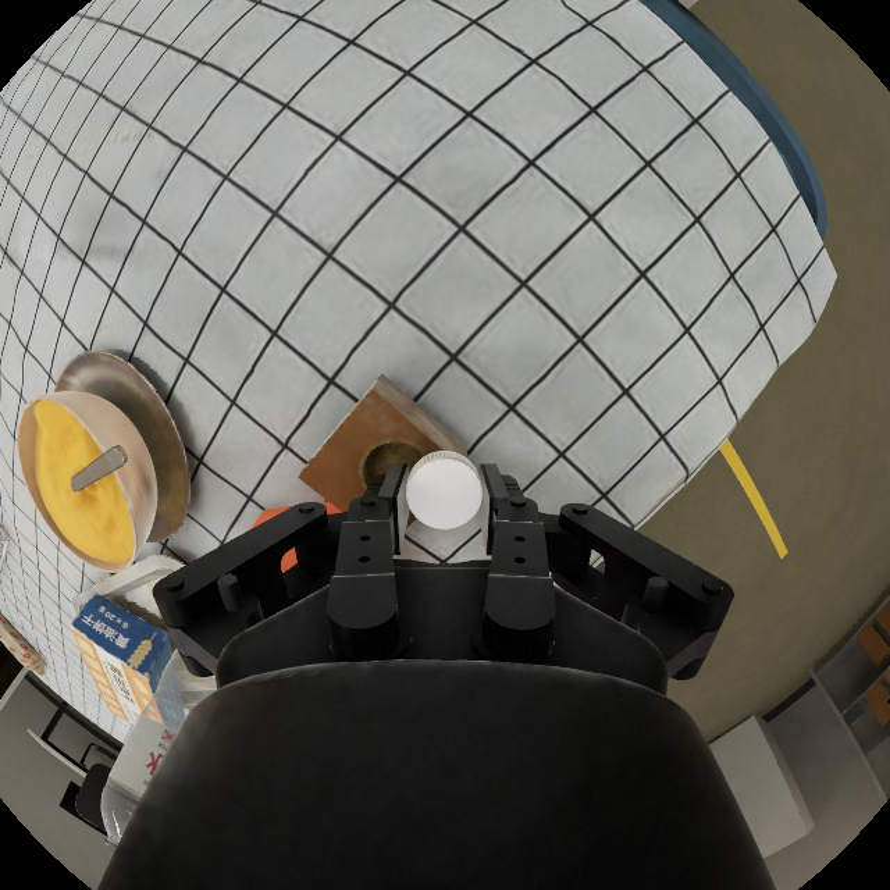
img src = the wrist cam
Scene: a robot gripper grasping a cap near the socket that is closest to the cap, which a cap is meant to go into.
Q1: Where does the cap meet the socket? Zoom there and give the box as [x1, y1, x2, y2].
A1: [290, 330, 560, 600]
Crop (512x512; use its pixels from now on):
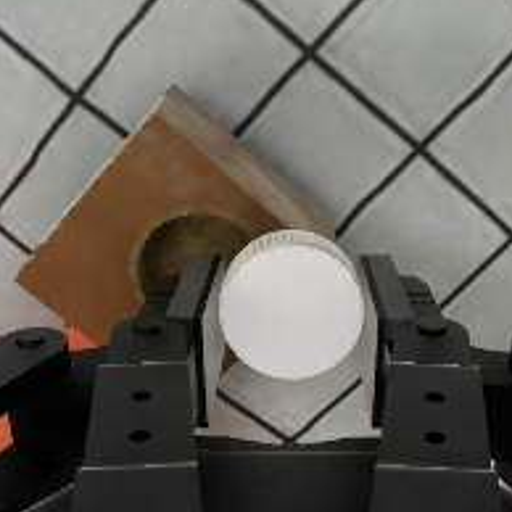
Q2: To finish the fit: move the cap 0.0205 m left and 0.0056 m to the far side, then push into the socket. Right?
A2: No. Tilt the cap's tail end 12° to the far side, pivoting on its leading end. Then make that move, and guide it straight in.
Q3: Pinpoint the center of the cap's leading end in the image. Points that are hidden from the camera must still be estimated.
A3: (291,295)
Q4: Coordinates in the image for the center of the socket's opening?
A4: (202,274)
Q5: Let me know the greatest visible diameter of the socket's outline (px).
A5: 131
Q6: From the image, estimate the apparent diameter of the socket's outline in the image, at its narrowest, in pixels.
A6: 115
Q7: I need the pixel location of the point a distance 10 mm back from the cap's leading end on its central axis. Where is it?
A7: (291,310)
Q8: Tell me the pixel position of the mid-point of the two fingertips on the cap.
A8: (290,307)
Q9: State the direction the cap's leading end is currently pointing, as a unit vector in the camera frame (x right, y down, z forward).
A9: [0.00, -0.20, 0.98]
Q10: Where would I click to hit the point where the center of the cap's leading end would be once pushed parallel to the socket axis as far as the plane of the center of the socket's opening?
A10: (291,264)
